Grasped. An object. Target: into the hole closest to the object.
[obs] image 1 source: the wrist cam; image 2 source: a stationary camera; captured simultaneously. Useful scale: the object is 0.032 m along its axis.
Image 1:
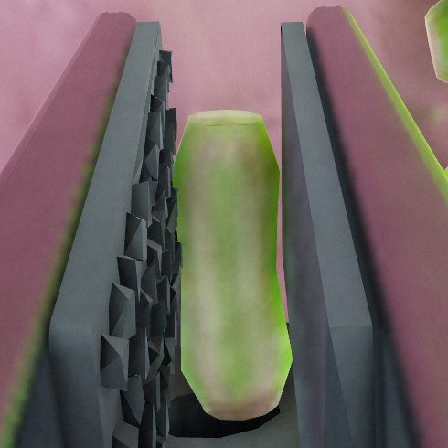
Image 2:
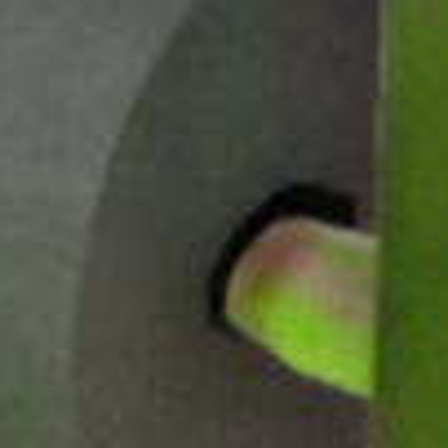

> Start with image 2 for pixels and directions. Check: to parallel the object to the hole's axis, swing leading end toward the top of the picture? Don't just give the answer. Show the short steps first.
Leading end at (270,273)
10 mm back along its center line: (432,341)
If it were straight, that would be at (435,321)
The difference has a component of 20.0 px toward the bottom of the picture
At about 20.01 px/mm, that's 20.0 / 20.01 = 1.0 mm
Its back end leans asin(1.0 / 10) = 6° that way, so its leading end points toward the top of the picture
=> no
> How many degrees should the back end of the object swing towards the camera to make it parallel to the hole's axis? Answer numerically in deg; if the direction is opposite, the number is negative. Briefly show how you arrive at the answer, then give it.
If it were straight, the object would be seen about 59° from end-on
It's seen about 61° from end-on
Its back end leans 61 - 59 = 2° further from the camera, so its leading end points nearer to the camera
=> 2
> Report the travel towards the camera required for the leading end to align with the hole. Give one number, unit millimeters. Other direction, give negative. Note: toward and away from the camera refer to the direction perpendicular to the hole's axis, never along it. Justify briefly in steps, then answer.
Image 2: leading end at (270,273), hole at (284,258)
Image 1: leading end at (241,404), hole at (215,412)
Let g be the gap along the axis, d the offset away from image 2's camera, and s the offset downward in image 2
s ≈ 0.9 mm
In image 2 it looks -0.5 mm out along the axis: 0.86 g + 0.51 d = -0.5
In image 1 it looks 2.8 mm across the axis (right is positive): -0.85 d + 0.52 s = 2.8
Solving: g = 1.0 mm, d = -2.7 mm
=> -2.7
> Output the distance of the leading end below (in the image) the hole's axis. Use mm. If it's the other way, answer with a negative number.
0.9
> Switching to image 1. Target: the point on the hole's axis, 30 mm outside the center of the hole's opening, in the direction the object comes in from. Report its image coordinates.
(179,160)
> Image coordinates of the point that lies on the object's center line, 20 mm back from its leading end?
(222,233)
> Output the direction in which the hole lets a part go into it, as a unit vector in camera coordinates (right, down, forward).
[0.09, 0.85, 0.51]
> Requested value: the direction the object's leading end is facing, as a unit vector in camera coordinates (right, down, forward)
[0.09, 0.91, 0.42]
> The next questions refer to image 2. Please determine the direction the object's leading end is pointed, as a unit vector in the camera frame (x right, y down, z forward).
[-0.87, -0.36, 0.34]
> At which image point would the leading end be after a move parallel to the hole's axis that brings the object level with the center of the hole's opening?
(252,268)
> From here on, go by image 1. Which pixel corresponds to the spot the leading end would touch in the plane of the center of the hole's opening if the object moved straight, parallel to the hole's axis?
(242,412)
